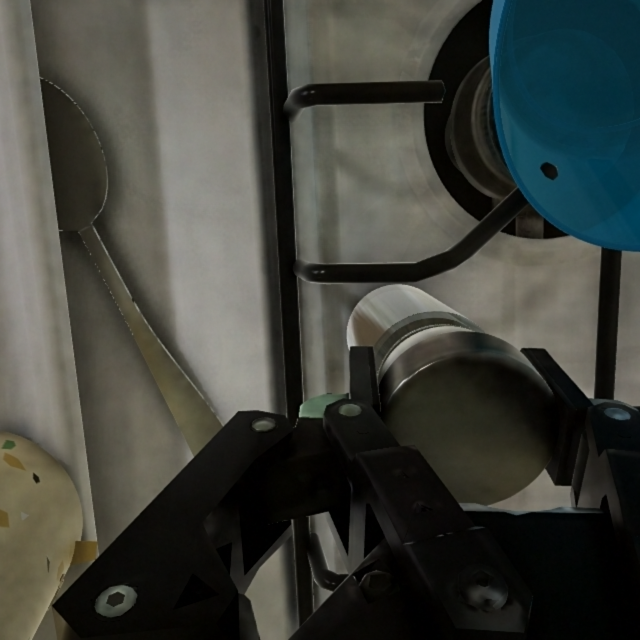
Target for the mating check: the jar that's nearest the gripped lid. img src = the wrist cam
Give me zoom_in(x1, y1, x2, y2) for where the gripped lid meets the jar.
zoom_in(260, 270, 560, 570)
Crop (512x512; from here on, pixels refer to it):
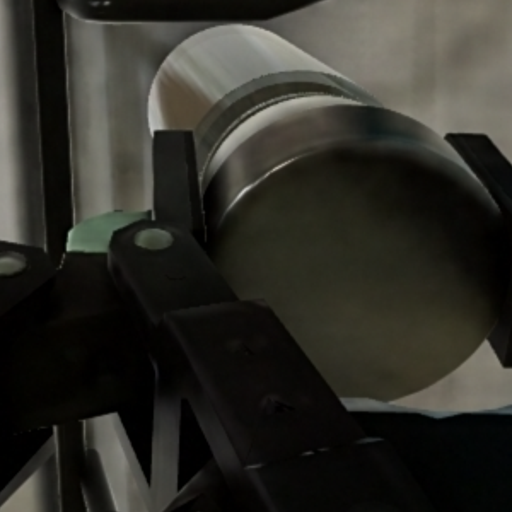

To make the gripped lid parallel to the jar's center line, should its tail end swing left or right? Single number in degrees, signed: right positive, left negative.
2

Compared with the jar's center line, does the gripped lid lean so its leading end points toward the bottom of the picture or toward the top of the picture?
up

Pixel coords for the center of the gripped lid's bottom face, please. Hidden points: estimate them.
(335, 234)

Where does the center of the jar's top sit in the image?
(323, 222)

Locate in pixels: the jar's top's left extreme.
(200, 223)

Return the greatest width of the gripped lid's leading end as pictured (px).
288 px

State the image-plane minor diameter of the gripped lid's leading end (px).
247 px

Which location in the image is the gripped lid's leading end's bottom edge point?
(325, 354)

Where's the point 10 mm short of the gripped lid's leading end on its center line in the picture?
(350, 268)

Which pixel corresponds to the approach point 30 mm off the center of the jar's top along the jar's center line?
(380, 295)

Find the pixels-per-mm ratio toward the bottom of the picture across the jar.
6.0

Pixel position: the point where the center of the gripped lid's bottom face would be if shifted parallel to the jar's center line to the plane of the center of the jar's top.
(325, 221)

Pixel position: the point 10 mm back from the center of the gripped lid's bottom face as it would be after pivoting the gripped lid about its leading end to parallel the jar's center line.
(353, 257)

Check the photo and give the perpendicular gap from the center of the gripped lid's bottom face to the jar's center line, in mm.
0.4 mm

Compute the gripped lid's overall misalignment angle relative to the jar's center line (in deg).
10°
